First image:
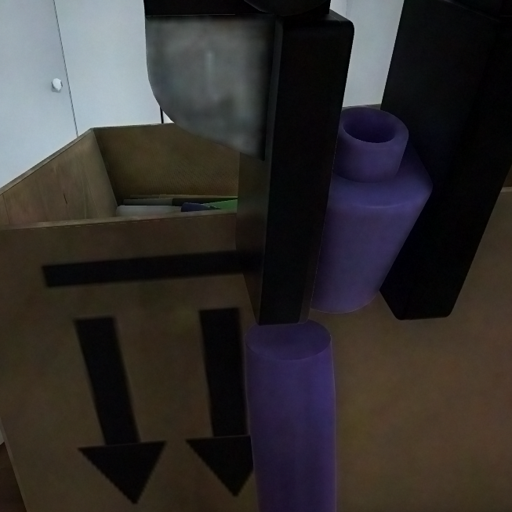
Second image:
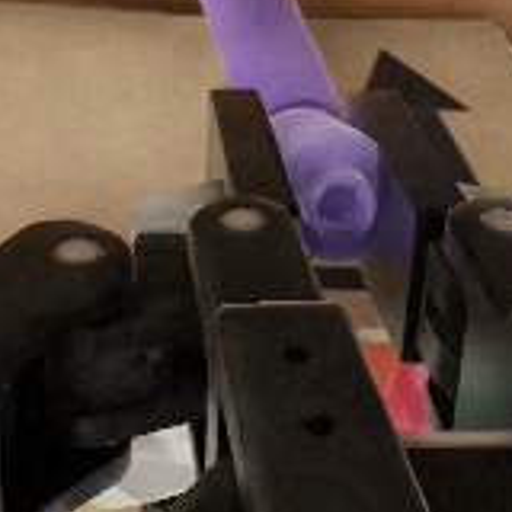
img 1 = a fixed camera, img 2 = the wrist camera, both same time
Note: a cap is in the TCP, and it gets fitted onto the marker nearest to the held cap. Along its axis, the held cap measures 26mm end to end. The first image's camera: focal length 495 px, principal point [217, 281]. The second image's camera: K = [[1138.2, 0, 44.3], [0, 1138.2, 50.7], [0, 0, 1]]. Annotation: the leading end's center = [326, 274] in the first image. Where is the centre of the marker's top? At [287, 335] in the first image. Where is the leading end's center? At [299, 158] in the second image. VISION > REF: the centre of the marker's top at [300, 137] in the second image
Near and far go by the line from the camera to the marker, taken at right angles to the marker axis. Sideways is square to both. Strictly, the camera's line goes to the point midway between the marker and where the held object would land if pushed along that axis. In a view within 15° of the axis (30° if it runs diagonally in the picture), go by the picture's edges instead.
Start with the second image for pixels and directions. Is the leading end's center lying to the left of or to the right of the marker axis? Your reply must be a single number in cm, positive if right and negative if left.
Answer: -0.12

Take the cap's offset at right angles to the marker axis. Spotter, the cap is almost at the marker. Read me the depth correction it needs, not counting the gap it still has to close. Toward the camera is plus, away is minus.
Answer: -9.5 mm

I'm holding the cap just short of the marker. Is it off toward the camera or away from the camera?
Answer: It's off toward the camera.

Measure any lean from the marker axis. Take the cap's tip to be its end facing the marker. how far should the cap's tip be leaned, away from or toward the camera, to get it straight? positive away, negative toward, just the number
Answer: -25.5°

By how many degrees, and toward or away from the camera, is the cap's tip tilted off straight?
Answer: 25.5 degrees, away from the camera.
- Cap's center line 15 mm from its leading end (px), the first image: [350, 199]
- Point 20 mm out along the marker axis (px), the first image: [284, 231]
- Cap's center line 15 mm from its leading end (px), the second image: [320, 186]
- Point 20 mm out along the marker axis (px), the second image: [330, 221]
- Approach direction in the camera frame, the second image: [-0.04, -0.57, 0.82]
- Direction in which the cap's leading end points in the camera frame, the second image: [0.03, -0.16, 0.99]
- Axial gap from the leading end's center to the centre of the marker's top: 1.53 cm
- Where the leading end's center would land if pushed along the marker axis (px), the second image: [278, 97]
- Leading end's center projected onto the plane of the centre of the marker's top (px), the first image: [325, 358]

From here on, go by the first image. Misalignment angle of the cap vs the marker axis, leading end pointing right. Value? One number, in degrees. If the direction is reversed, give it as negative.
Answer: -9.8

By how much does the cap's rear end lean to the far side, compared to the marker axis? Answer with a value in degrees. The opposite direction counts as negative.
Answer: -24.2

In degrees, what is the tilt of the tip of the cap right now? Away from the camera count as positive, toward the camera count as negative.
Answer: +24.2°
